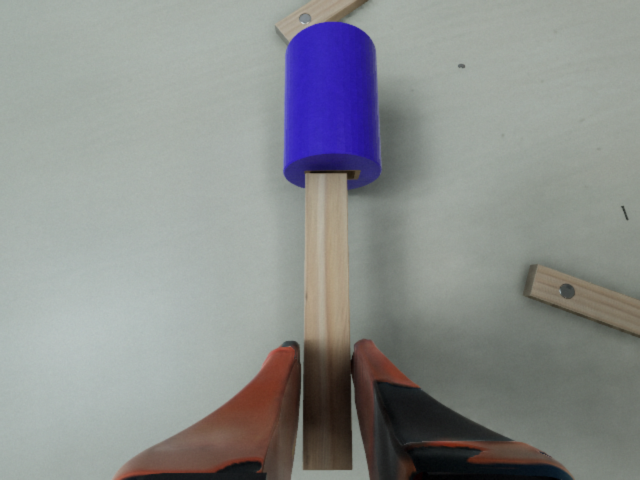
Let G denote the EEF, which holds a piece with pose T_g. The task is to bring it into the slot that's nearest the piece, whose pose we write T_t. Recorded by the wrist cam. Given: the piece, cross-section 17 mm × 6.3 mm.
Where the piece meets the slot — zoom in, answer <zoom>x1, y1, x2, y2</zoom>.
<zoom>200, 120, 420, 340</zoom>
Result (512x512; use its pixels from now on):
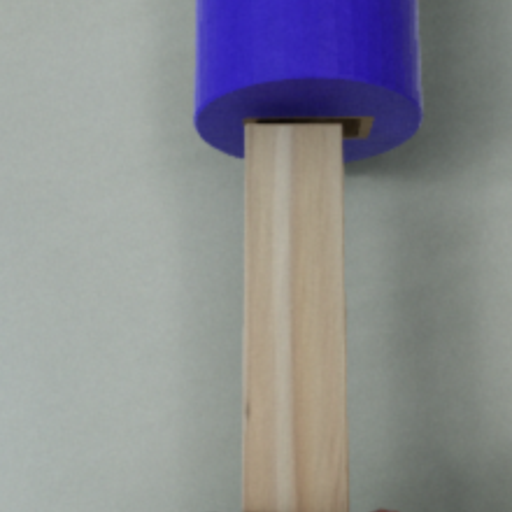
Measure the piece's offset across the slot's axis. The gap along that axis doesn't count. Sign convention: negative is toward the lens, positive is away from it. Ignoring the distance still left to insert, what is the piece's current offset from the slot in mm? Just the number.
-6.4
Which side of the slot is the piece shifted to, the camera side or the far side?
The camera side, 6.4 mm.
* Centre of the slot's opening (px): (307, 128)
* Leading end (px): (293, 129)
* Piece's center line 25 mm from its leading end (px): (294, 266)
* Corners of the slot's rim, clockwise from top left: (254, 119), (362, 118), (357, 136), (256, 138)
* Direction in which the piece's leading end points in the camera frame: [0.00, -0.98, 0.19]
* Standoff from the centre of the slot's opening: 2.7 mm
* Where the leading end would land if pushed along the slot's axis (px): (293, 115)
